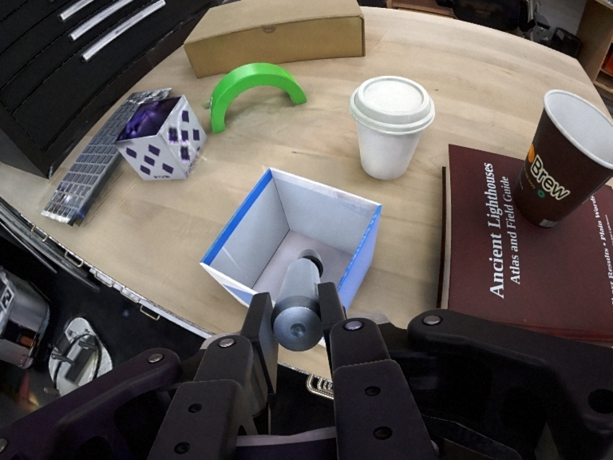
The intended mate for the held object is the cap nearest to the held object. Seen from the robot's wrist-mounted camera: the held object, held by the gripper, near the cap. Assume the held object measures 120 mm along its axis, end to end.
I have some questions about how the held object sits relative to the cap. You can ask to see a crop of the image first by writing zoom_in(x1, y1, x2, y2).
zoom_in(250, 210, 350, 310)
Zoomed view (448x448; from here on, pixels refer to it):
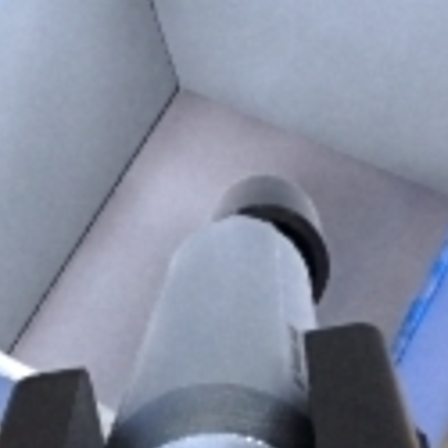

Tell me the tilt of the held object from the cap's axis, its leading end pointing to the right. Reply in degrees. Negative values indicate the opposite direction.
+0.4

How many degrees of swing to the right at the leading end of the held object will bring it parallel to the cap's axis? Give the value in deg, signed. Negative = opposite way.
-0.4

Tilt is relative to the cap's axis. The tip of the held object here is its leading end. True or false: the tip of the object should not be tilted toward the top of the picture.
False

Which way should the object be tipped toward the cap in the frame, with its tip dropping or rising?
rising

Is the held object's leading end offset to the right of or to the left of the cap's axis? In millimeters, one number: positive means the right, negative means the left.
-3.9

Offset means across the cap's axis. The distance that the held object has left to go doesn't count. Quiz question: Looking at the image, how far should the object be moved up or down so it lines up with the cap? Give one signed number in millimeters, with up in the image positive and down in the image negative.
-3.2 mm

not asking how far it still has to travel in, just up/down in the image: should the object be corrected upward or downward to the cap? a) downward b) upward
a

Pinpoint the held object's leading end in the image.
(241, 262)

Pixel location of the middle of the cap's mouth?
(264, 269)

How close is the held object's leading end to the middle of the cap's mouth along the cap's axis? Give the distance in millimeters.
Can't tell exactly from nearly end-on: probably 0 to 16 mm. A look from the side would settle it.

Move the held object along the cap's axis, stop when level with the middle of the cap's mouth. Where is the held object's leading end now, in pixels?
(241, 250)
